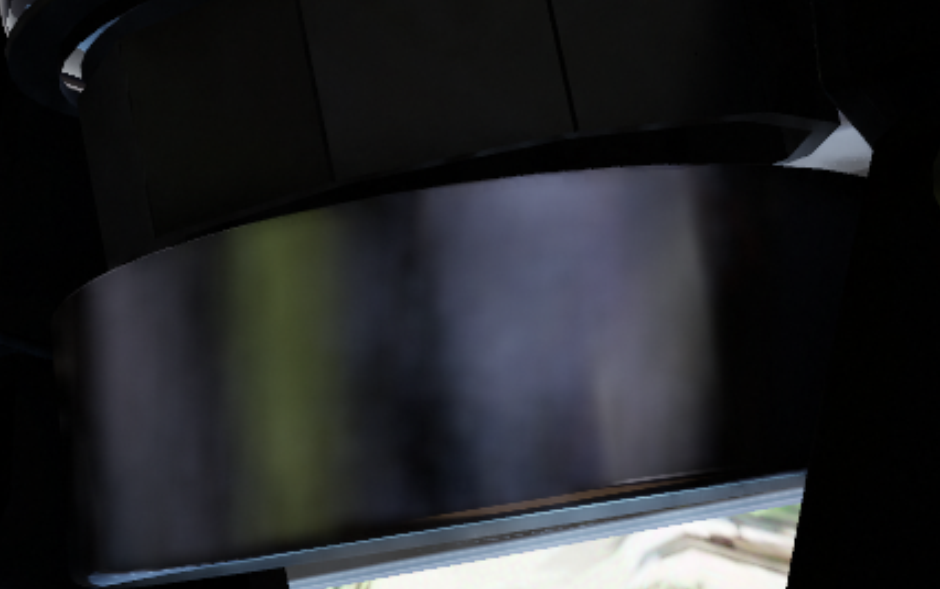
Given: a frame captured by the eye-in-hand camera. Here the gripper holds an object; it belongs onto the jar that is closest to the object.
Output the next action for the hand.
Swing the object's rear end 4° right and 6° to the far side, pivoting on its leading end. Then push it straight on.
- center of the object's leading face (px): [501, 283]
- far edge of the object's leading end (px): [511, 342]
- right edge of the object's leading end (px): [902, 228]
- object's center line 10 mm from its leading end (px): [527, 474]
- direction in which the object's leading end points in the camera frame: [-0.15, -0.97, 0.19]
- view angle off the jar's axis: 83°
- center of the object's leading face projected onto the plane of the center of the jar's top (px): [486, 211]
